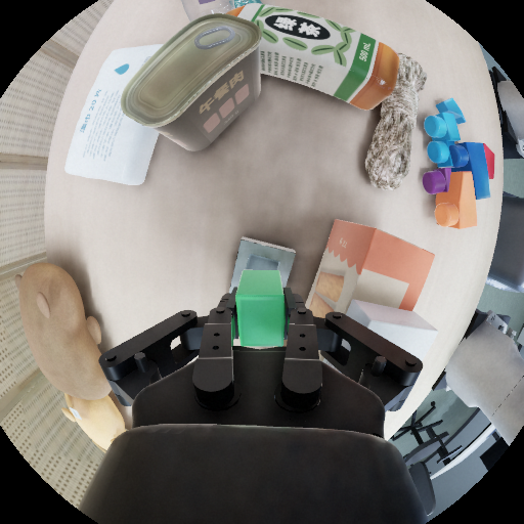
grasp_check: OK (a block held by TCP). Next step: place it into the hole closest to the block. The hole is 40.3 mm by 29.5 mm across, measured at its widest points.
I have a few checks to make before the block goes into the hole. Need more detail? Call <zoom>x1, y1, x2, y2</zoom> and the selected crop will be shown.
<zoom>200, 220, 330, 350</zoom>
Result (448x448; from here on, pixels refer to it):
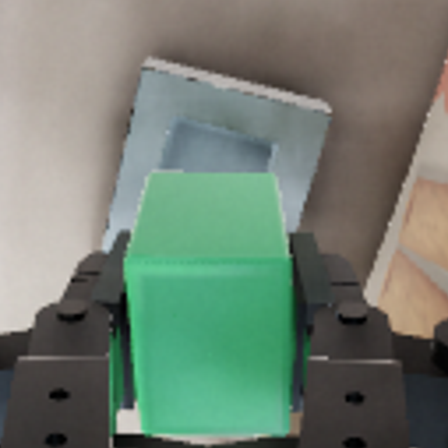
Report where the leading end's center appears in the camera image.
(215, 251)
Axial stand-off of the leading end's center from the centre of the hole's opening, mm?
Can't tell exactly from this far: about 17 to 37 mm. A closer look would settle it.
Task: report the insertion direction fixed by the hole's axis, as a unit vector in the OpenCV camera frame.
[0.01, -0.26, 0.96]
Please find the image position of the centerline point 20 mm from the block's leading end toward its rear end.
(214, 298)
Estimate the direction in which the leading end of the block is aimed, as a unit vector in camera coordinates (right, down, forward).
[0.01, -0.33, 0.94]
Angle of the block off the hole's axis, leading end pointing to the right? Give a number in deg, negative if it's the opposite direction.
0
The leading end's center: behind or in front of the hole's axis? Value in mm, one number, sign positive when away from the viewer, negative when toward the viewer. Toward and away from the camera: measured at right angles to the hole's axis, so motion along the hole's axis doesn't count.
0.0
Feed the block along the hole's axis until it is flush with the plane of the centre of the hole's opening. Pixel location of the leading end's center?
(216, 200)
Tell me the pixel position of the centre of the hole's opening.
(208, 200)
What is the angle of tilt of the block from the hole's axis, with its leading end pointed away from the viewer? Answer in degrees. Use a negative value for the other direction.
-4
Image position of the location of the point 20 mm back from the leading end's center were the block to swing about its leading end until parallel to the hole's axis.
(214, 292)
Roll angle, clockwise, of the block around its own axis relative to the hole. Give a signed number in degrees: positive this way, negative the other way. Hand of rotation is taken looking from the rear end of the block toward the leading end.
-15
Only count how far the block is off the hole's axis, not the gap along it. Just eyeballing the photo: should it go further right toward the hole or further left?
It should go further left.
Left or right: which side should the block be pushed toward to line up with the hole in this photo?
left
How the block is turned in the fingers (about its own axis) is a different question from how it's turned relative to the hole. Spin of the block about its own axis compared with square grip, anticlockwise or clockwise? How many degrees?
2° anticlockwise
